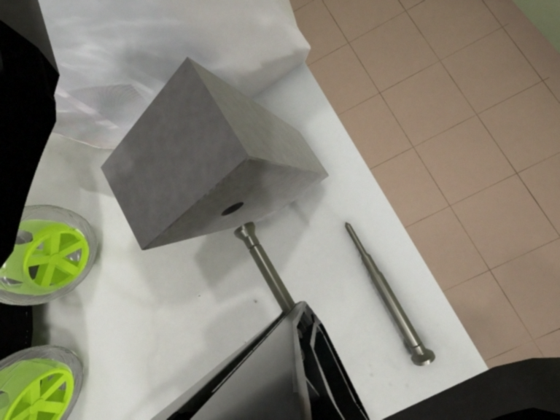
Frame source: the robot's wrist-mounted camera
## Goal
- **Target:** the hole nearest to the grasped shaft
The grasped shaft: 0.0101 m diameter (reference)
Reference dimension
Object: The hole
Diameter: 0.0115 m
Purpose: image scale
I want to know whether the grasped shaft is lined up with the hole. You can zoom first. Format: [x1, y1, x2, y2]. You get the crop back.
[190, 170, 330, 310]
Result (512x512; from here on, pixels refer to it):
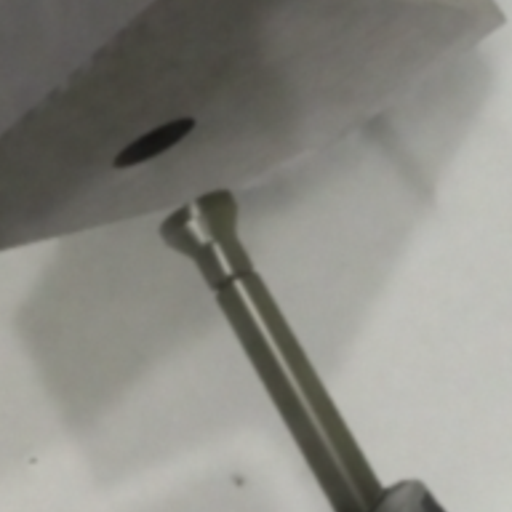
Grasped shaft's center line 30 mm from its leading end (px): (317, 428)
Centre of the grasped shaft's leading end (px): (193, 209)
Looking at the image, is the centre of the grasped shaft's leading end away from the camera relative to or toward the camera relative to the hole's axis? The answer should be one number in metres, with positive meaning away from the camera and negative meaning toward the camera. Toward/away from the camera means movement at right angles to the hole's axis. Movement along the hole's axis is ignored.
0.0001
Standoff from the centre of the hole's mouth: 0.0097 m
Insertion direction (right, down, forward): [-0.52, -0.84, 0.15]
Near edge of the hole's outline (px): (148, 132)
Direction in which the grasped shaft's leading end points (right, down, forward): [-0.52, -0.81, 0.28]
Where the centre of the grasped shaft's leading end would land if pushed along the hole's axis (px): (154, 143)
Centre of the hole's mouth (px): (154, 143)
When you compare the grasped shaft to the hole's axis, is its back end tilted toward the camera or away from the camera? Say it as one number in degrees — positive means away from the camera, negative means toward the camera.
-7.5
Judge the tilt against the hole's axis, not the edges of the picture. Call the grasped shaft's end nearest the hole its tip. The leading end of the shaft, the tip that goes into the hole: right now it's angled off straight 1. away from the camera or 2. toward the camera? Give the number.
1
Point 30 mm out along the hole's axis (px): (276, 353)
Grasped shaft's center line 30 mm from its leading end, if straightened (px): (319, 425)
